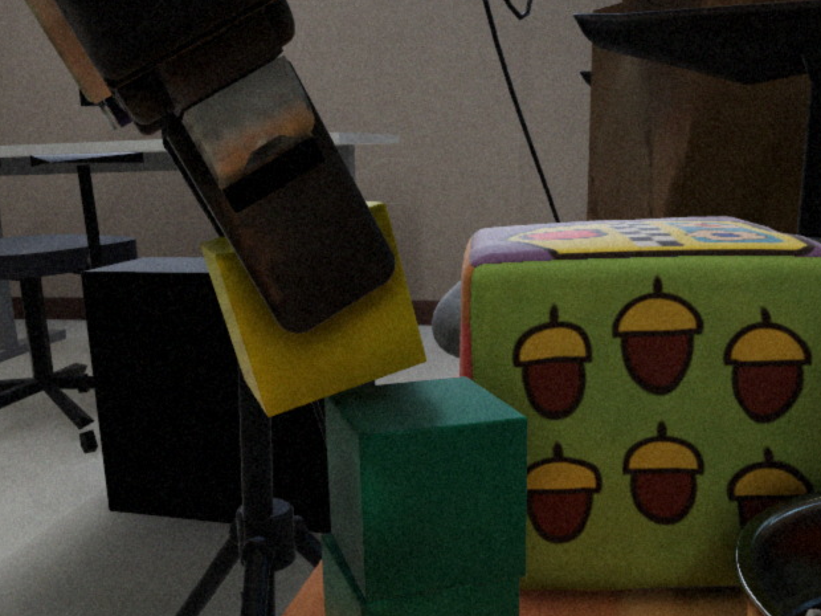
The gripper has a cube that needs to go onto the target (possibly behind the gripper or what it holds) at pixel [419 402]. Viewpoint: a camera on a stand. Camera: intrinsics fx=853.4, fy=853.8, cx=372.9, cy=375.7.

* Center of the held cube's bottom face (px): (330, 371)
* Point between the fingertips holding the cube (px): (318, 294)
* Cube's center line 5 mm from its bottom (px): (322, 346)
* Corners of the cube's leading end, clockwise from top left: (244, 380), (381, 334), (427, 361), (267, 417)
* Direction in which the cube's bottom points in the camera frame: [0.26, 0.92, 0.29]
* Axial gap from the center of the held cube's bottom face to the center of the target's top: 3.8 mm
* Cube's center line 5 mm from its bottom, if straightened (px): (329, 345)
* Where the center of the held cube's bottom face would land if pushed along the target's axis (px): (331, 391)
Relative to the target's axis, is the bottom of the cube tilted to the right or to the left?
Right
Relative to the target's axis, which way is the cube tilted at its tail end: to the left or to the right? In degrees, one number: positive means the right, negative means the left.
-13
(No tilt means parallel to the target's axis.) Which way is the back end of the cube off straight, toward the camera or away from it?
Toward the camera, by 2°.
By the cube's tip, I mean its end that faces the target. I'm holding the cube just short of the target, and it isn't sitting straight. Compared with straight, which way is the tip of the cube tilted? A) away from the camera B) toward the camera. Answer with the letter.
A
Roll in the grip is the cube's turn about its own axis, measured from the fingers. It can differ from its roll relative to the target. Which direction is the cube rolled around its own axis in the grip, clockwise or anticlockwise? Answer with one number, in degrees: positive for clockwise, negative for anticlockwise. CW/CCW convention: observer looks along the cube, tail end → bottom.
-2
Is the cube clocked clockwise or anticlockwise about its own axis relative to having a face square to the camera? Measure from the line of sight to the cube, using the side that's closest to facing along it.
Anticlockwise
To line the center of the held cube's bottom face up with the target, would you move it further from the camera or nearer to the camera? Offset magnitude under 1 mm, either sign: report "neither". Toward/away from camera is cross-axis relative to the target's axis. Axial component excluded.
Nearer
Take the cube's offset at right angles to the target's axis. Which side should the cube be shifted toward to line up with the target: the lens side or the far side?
the lens side
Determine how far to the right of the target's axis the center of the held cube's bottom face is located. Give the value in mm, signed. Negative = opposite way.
-16.0
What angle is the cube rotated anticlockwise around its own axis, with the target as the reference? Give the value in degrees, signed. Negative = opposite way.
2
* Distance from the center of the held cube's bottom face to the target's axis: 18.5 mm
